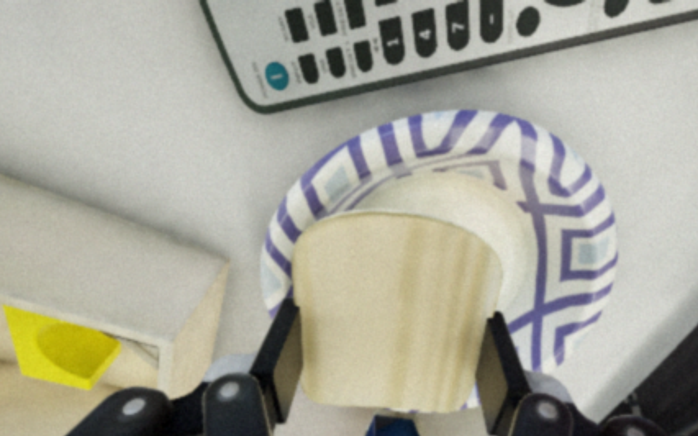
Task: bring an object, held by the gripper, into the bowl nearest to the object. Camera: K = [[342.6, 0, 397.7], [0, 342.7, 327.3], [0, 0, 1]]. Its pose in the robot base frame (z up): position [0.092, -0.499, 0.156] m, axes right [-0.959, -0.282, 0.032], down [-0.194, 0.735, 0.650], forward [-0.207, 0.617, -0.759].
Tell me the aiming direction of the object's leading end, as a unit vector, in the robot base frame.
[-0.09, 0.24, -0.97]
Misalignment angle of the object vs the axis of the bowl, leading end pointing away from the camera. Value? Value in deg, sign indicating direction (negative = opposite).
15
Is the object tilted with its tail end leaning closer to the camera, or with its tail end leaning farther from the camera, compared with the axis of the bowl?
Closer
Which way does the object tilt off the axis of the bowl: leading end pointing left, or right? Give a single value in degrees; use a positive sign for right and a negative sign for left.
-1
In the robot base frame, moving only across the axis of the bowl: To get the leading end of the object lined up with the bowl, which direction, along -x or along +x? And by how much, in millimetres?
-x, 24 mm
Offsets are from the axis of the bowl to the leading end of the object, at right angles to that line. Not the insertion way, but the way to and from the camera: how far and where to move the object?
21 mm farther from the camera
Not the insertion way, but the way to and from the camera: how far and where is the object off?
21 mm too close to the camera
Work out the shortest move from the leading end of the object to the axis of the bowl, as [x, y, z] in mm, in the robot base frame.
[-24.4, 12.5, 0.0]
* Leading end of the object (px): (393, 314)
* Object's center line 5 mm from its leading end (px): (393, 319)
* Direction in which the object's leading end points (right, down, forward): [-0.01, -0.43, 0.90]
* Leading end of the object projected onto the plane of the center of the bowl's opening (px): (392, 278)
